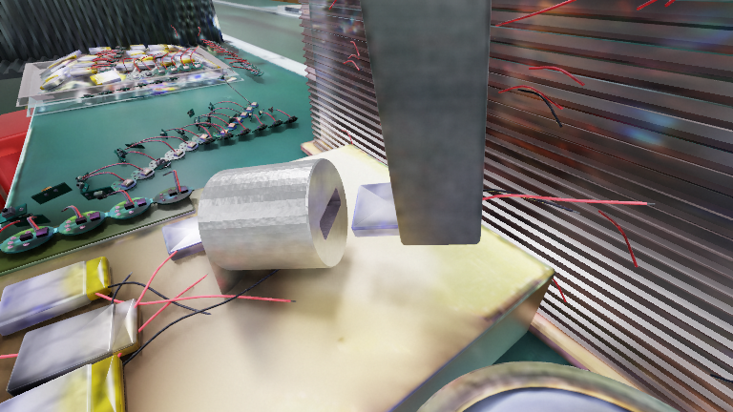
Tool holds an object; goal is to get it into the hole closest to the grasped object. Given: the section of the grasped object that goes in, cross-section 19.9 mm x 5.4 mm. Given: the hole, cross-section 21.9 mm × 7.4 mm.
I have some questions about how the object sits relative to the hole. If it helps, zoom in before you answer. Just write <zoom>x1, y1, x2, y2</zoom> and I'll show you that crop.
<zoom>300, 20, 670, 390</zoom>
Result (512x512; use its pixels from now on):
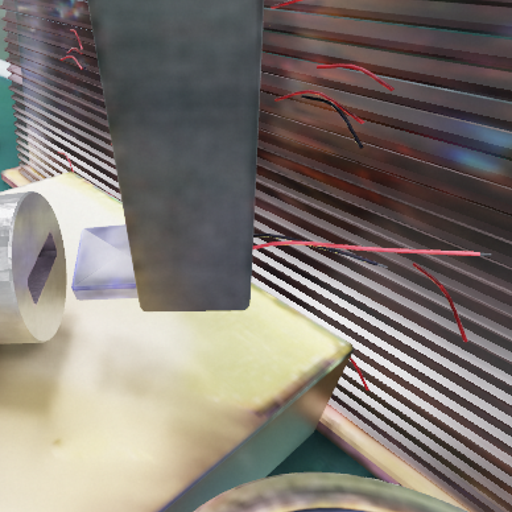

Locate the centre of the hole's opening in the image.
(43, 266)

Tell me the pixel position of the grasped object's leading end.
(78, 262)

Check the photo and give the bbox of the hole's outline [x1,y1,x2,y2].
[26, 230, 57, 307]

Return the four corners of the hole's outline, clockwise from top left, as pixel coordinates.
(50, 230), (57, 253), (35, 307), (26, 281)

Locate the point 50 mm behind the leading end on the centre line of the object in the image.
(298, 248)

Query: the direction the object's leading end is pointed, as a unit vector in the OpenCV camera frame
[-0.96, 0.06, 0.26]

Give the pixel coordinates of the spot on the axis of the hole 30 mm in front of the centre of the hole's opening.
(166, 257)

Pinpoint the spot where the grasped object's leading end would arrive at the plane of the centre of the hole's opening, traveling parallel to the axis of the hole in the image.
(47, 265)

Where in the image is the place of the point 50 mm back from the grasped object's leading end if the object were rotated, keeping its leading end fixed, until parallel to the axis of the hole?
(298, 246)

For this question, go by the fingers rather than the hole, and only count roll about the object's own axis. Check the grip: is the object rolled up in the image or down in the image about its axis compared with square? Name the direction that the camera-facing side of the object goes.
down

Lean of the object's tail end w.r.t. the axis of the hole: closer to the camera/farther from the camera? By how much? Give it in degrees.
closer, 0.4°

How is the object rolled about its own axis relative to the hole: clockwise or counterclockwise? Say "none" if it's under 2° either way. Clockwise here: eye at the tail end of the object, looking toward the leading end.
counterclockwise

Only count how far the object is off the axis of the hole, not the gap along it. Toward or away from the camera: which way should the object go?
Toward the camera
